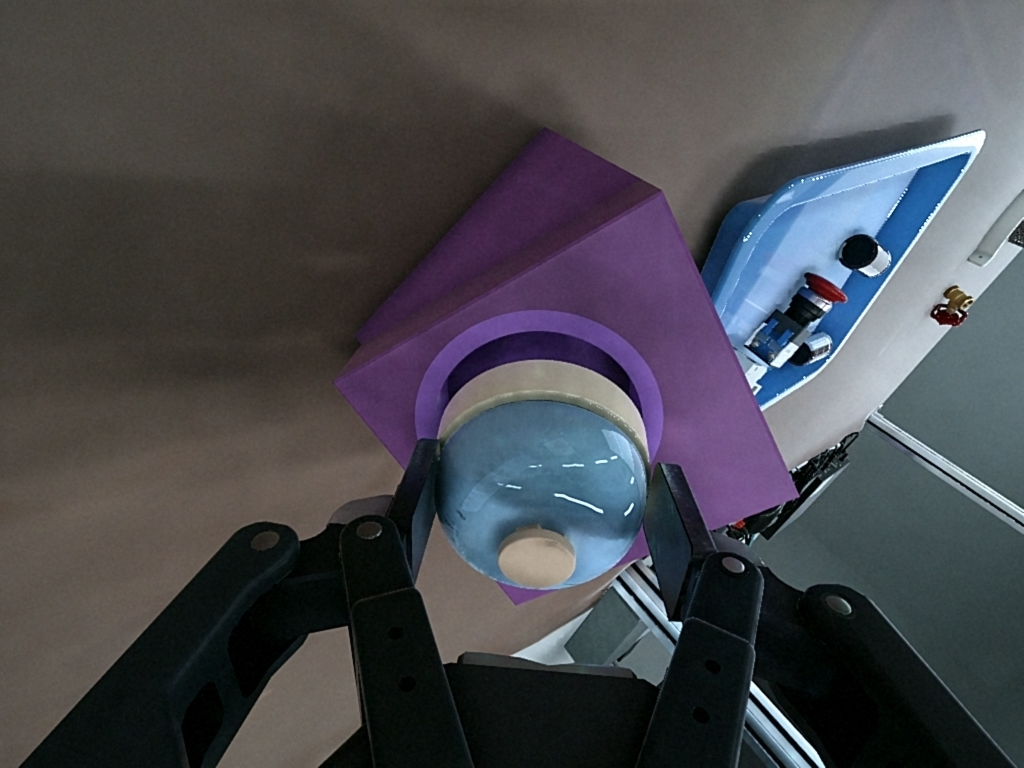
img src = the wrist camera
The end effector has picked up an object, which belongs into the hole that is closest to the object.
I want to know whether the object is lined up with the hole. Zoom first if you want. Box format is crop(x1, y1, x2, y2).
crop(350, 230, 720, 600)
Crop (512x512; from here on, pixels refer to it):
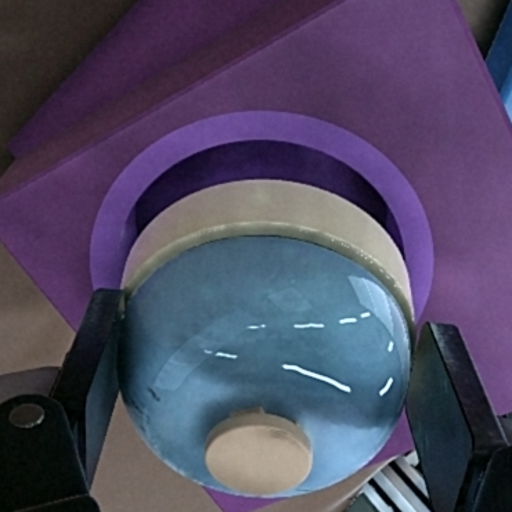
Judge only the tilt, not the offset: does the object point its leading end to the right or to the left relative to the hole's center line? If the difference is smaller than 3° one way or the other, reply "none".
none
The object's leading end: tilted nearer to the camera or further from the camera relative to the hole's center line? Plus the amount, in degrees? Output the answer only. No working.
nearer, 7°
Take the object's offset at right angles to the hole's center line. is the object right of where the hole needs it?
yes
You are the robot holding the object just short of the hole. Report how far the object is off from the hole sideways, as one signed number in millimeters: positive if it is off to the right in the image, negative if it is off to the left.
+1 mm
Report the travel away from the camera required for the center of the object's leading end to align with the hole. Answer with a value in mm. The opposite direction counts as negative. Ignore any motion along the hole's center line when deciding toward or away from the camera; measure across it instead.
-4
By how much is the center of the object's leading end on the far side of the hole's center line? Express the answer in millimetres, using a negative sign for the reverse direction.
4
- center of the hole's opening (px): (259, 274)
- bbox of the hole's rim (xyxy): [117, 139, 404, 386]
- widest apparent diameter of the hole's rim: 287 px
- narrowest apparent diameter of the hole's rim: 246 px
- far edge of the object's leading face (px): (264, 400)
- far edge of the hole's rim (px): (260, 387)
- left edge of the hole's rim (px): (117, 274)
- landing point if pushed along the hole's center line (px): (264, 290)
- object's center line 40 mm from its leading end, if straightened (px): (265, 422)
